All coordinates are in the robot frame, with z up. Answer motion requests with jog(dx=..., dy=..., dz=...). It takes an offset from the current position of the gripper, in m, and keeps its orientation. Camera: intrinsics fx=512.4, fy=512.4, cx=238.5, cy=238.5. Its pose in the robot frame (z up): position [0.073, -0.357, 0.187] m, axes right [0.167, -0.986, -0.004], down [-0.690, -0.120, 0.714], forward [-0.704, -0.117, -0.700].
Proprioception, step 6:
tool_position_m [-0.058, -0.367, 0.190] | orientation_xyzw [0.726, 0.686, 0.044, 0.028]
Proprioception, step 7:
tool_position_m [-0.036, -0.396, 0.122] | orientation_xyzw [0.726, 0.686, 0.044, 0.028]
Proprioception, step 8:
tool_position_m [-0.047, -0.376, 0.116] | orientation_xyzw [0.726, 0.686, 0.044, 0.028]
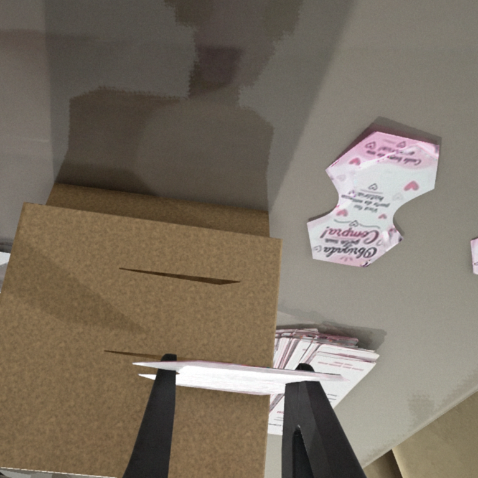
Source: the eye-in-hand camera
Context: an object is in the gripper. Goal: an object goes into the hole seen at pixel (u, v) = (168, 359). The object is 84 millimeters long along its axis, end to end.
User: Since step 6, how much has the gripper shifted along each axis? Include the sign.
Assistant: [0.011, -0.009, -0.074]
